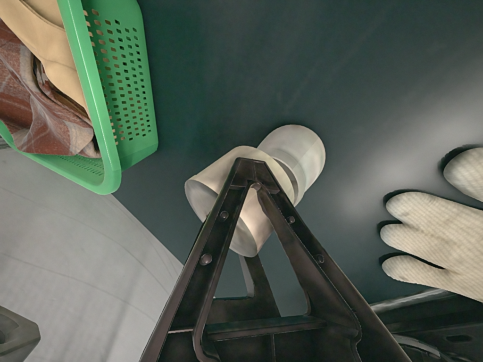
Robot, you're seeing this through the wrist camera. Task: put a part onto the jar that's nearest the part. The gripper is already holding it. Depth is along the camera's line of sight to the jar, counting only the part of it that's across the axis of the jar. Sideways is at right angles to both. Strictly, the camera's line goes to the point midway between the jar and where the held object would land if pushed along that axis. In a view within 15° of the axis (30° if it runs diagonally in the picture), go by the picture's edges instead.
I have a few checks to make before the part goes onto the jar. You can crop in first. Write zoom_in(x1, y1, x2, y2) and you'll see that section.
zoom_in(140, 110, 310, 280)
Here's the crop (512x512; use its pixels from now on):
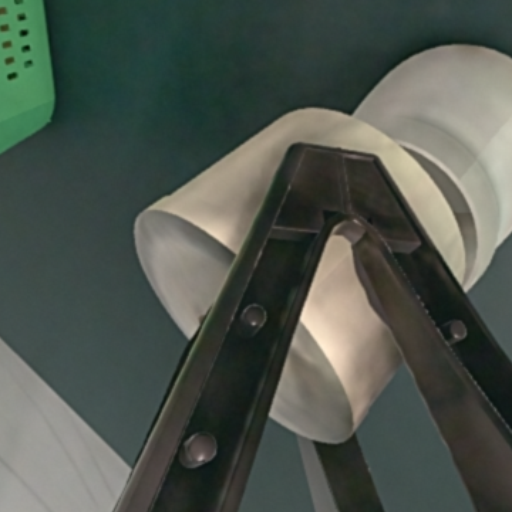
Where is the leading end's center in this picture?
(352, 219)
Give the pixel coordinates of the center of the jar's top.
(377, 234)
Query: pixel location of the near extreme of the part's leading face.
(405, 150)
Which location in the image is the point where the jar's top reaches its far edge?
(323, 291)
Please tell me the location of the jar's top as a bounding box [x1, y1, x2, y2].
[287, 135, 482, 322]
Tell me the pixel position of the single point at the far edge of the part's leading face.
(316, 264)
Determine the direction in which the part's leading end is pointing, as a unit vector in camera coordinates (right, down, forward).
[0.64, -0.57, 0.51]
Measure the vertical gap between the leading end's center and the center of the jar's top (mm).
11.3 mm
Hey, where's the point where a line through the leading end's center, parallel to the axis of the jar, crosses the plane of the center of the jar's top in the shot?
(371, 199)
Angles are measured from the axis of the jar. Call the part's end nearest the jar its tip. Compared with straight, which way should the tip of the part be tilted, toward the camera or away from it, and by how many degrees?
Away from the camera, 23.1°
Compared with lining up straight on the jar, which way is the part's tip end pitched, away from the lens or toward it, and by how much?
Toward the lens, 23.1°
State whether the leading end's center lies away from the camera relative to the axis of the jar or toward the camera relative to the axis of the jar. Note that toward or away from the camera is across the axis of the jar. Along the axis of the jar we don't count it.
toward
